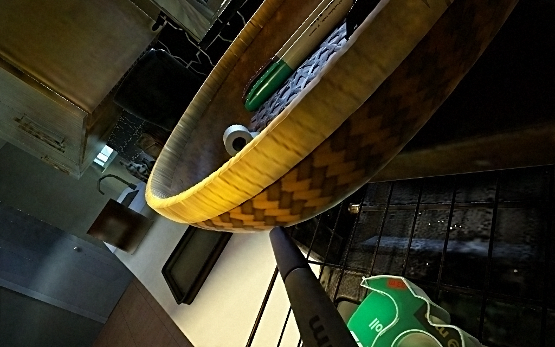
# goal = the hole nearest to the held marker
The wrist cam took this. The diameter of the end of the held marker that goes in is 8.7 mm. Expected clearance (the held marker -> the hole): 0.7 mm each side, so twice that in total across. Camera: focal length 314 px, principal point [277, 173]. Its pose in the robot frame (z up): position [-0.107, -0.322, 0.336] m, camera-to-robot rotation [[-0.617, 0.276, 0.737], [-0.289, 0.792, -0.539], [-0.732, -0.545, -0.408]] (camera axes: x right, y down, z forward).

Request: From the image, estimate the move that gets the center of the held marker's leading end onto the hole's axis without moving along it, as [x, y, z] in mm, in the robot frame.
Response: [-1.6, -1.6, 3.3]
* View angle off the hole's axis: 18°
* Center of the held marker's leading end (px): [277, 233]
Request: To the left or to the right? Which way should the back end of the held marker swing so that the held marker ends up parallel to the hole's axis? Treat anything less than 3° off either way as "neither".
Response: neither
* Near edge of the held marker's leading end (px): [274, 226]
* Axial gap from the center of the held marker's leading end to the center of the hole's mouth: 106 mm
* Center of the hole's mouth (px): [239, 144]
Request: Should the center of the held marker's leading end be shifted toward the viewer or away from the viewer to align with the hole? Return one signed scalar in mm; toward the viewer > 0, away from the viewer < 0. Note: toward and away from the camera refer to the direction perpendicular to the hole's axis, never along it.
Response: 4
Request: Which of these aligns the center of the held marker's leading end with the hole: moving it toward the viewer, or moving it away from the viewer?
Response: Toward
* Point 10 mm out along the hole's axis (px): [241, 148]
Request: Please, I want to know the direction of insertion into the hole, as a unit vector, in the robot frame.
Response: [0.71, -0.71, 0.00]
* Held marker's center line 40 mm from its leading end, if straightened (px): [313, 316]
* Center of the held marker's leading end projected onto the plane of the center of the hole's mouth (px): [241, 149]
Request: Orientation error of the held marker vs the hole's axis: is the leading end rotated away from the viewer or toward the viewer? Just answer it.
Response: Toward
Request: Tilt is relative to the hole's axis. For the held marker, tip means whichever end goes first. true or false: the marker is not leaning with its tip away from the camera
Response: true
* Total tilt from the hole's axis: 2°
